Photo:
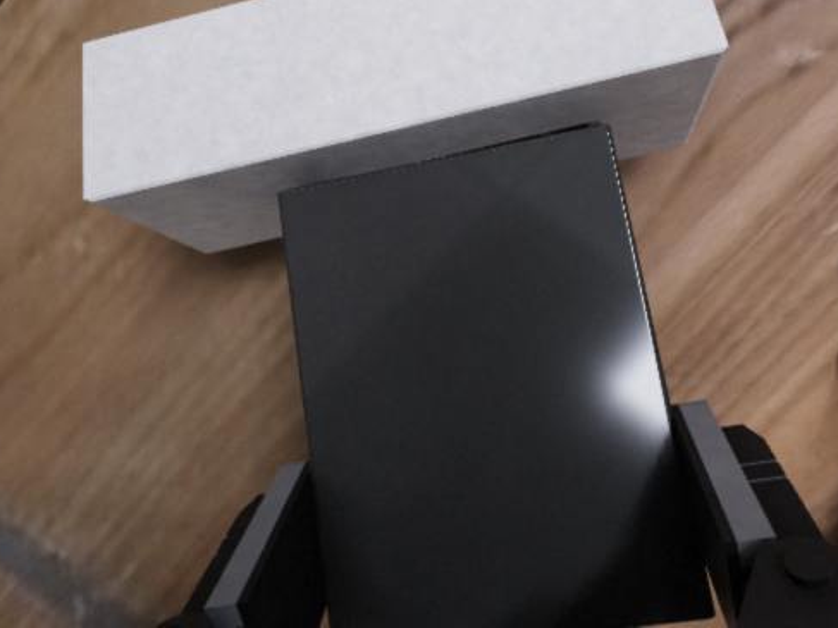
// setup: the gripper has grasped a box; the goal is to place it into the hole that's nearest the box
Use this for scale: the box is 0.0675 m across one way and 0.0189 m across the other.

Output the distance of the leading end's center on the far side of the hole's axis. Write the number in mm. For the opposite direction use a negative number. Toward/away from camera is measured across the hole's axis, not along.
-15.9
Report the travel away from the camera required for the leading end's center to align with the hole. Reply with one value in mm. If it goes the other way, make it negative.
15.9
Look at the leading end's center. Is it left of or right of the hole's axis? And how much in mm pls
Left, 0.2 mm
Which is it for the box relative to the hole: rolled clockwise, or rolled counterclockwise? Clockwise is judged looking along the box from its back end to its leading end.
Counterclockwise
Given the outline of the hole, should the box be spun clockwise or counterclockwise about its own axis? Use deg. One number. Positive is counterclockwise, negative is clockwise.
-2
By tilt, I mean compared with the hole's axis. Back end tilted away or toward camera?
away
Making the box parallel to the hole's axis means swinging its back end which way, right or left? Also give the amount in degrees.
Right, 1°
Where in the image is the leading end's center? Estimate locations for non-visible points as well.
(445, 164)
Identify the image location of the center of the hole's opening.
(448, 174)
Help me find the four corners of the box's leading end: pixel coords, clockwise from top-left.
(275, 186), (608, 117), (604, 143), (311, 202)
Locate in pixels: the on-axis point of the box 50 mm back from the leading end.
(486, 407)
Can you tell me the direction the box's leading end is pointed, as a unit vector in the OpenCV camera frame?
[-0.17, -0.97, 0.18]
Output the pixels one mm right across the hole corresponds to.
4.3
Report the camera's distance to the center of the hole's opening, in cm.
15.7 cm
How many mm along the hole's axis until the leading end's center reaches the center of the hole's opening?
3.9 mm
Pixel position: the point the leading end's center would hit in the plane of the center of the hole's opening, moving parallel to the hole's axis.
(442, 147)
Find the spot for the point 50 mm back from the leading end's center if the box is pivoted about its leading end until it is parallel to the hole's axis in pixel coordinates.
(492, 408)
